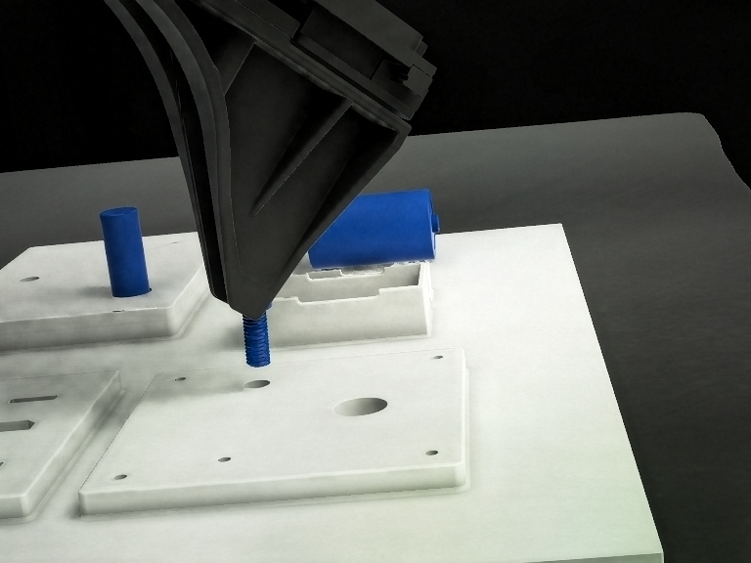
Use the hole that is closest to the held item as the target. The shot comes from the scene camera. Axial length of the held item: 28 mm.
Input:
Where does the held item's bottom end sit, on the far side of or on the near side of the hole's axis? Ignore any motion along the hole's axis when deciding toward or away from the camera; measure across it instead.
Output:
Near side

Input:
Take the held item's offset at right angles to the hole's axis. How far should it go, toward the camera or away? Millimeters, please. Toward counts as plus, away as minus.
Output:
-5.1 mm

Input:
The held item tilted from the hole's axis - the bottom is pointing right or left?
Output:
Left

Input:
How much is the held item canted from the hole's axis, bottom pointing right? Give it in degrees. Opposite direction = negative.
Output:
-2

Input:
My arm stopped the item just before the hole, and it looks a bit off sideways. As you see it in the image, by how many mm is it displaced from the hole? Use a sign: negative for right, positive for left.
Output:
-1.5 mm

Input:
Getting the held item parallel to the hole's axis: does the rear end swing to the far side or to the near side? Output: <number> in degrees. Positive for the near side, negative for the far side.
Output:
-7

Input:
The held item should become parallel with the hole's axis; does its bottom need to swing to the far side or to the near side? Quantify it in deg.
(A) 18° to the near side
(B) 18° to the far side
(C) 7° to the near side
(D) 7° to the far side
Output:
C
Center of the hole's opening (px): (256, 383)
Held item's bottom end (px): (258, 362)
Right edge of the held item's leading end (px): (270, 361)
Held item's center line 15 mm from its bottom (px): (254, 321)
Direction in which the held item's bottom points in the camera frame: [0.05, 0.94, 0.34]
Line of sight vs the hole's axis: 73°
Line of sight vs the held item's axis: 67°
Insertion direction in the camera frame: [0.11, 0.96, 0.24]
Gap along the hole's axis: 8.8 mm
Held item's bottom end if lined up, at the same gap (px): (253, 359)
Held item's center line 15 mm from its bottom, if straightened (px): (252, 319)
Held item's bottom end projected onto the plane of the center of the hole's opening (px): (261, 387)
